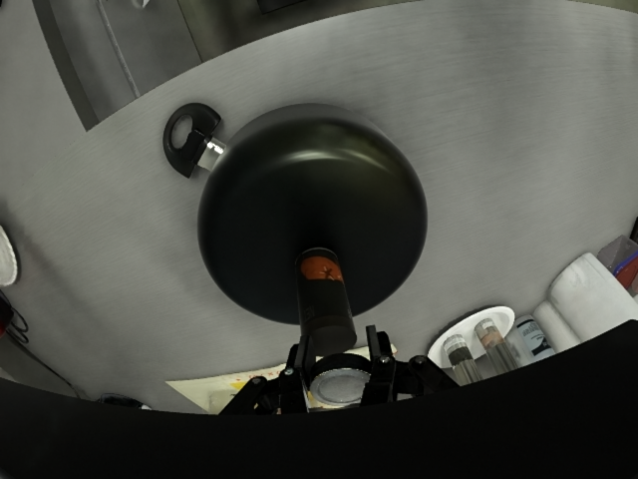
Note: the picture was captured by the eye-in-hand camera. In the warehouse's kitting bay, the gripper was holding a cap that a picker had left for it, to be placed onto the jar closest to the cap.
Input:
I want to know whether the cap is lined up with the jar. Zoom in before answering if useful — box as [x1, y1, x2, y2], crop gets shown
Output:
[270, 290, 400, 420]
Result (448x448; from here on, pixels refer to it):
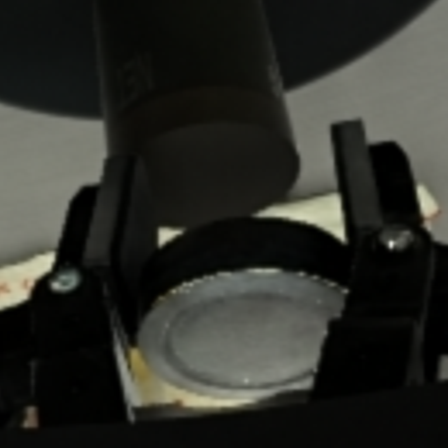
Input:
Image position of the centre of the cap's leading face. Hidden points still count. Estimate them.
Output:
[249, 286]
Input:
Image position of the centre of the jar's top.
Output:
[206, 181]
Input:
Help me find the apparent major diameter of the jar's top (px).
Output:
191 px
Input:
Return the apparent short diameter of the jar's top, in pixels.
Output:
105 px
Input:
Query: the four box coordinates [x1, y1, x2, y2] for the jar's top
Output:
[110, 122, 300, 231]
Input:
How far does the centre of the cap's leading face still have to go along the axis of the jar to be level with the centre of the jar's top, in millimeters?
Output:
32.1 mm
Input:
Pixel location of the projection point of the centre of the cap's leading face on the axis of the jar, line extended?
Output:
[230, 315]
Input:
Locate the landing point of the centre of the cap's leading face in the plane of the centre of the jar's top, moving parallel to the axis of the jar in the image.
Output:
[222, 149]
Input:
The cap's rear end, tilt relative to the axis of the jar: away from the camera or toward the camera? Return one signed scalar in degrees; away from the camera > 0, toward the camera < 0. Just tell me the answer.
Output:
-9
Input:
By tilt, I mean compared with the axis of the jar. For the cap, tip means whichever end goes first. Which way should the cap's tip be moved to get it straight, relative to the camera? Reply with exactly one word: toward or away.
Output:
toward
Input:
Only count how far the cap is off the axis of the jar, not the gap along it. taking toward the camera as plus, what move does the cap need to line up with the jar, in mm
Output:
-10.5 mm
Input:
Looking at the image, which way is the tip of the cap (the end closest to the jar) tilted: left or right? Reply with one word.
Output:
right
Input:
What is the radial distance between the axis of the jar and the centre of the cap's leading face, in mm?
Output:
11.4 mm
